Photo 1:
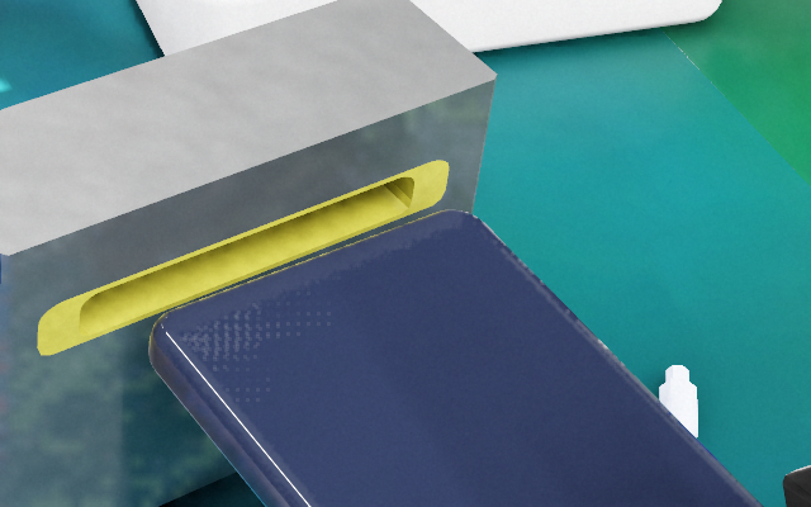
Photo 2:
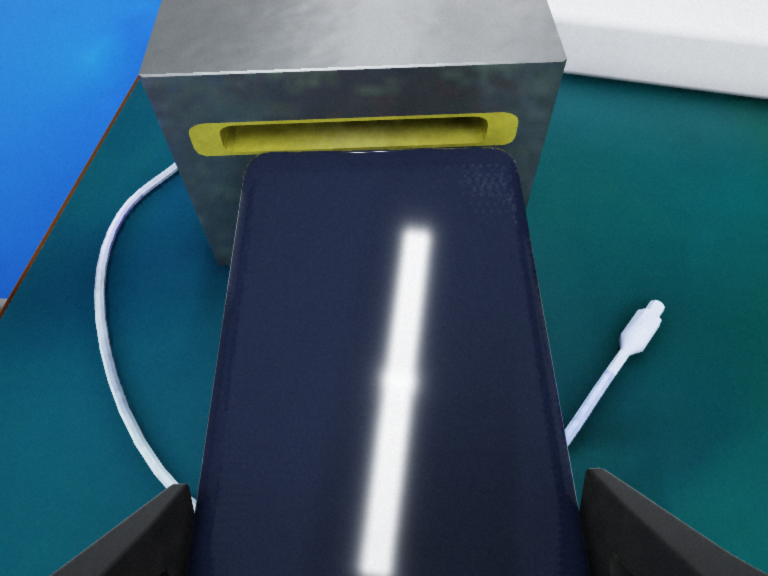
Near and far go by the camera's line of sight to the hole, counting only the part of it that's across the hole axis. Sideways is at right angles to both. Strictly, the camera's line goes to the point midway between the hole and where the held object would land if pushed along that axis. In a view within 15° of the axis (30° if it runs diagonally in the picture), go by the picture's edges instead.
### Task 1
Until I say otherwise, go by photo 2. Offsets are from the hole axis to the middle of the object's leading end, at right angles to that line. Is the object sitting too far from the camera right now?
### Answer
Yes
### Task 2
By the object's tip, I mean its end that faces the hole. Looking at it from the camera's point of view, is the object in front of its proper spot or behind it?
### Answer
behind
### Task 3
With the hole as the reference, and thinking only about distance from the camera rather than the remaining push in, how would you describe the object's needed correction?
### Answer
Closer to the camera
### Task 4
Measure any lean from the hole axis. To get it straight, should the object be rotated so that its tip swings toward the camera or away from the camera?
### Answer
Away from the camera
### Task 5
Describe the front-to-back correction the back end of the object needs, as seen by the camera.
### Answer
Leaning toward the camera
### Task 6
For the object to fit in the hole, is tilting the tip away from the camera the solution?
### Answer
Yes
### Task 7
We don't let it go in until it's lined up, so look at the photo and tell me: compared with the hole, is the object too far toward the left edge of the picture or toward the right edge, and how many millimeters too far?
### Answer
Toward the right edge, 7.1 mm
